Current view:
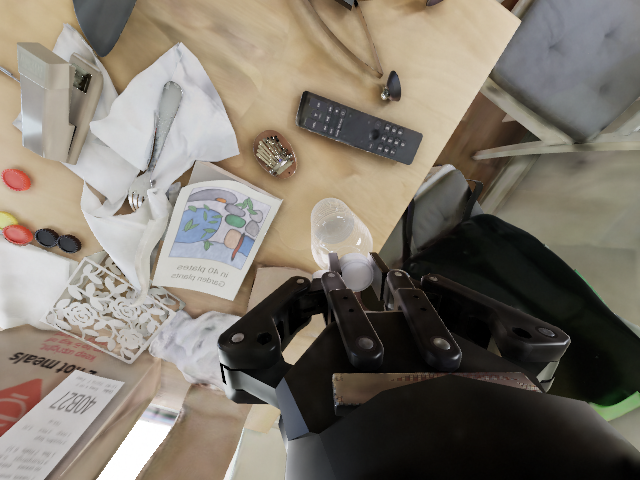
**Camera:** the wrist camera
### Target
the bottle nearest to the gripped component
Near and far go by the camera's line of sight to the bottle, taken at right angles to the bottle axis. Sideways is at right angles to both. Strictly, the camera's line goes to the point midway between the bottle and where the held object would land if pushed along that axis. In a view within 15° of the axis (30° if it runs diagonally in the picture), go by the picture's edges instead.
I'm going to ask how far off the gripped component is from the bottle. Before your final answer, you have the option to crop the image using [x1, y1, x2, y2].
[290, 220, 390, 320]
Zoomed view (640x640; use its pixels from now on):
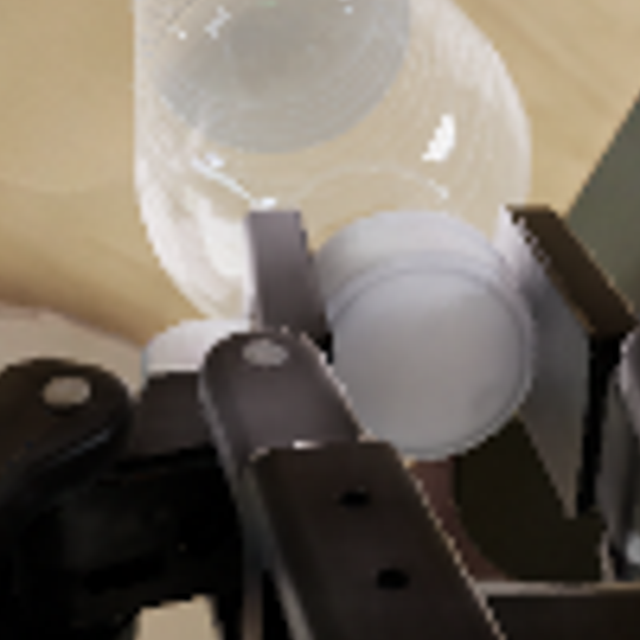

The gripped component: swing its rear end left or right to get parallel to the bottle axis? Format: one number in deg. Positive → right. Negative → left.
1
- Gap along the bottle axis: 14.2 mm
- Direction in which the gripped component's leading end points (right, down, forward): [-0.02, -0.31, 0.95]
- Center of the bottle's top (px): x=368, y=262

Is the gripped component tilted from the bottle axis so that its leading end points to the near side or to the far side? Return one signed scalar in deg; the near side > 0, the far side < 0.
-1
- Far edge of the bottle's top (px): x=403, y=348
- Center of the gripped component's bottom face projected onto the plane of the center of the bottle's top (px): x=383, y=268
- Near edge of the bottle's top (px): x=330, y=171
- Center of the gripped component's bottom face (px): x=403, y=316
